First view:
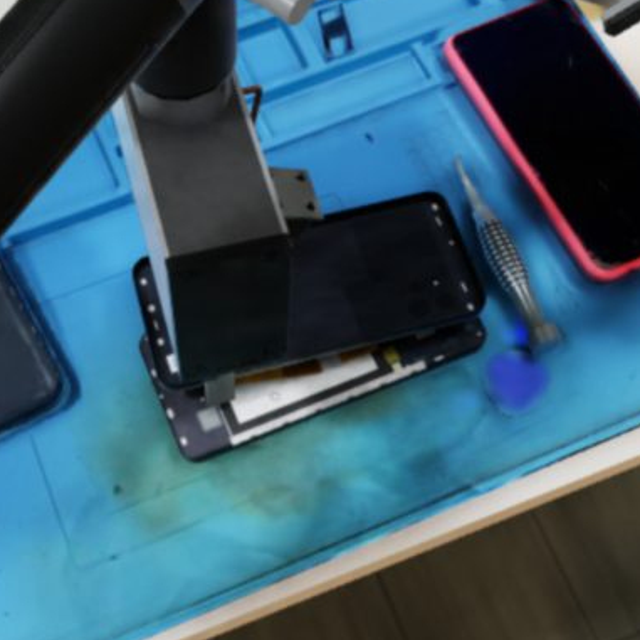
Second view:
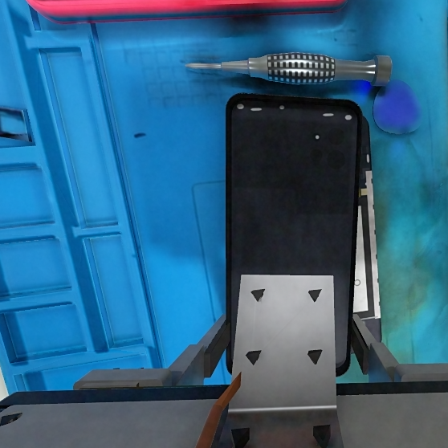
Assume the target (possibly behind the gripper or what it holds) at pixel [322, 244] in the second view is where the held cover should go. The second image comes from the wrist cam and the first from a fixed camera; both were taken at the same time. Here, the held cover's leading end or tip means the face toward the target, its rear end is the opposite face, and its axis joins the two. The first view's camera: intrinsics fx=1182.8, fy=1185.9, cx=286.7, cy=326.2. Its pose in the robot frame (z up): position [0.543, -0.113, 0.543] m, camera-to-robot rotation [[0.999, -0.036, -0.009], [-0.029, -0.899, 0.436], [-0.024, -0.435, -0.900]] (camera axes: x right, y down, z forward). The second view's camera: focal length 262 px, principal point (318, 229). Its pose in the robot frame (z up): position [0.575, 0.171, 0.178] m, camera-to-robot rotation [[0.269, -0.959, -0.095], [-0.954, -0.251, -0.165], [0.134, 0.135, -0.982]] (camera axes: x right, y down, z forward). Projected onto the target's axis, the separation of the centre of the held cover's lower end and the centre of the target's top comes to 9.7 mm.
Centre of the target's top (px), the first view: (312, 338)
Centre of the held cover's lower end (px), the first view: (307, 293)
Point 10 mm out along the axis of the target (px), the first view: (312, 329)
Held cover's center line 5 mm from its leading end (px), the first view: (307, 288)
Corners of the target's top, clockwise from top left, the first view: (133, 335), (428, 222), (494, 341), (185, 465)
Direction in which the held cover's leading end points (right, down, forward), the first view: [0.01, 0.50, 0.87]
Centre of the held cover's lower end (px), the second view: (292, 242)
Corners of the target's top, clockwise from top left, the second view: (248, 118), (369, 111), (383, 349), (279, 367)
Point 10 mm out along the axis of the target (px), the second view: (324, 248)
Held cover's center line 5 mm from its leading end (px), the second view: (292, 243)
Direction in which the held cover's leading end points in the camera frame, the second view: [-0.07, -0.11, 0.99]
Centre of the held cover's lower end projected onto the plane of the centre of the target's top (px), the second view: (292, 239)
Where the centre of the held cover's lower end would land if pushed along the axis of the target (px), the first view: (307, 302)
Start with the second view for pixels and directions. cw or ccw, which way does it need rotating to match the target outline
ccw
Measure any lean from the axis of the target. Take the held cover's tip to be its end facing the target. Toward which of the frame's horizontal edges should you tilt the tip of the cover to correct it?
Toward the top edge
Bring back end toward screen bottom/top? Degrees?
Toward screen bottom, 2°
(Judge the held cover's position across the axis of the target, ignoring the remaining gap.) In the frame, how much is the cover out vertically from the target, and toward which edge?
4 mm, toward the top edge
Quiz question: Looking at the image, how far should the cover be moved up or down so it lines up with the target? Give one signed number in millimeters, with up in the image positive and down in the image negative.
-4 mm
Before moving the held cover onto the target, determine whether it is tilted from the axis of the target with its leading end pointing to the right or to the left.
Right
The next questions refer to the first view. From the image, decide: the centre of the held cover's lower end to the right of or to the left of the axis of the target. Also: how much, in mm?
Left, 2 mm
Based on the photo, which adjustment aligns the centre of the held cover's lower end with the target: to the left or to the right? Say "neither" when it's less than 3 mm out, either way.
neither
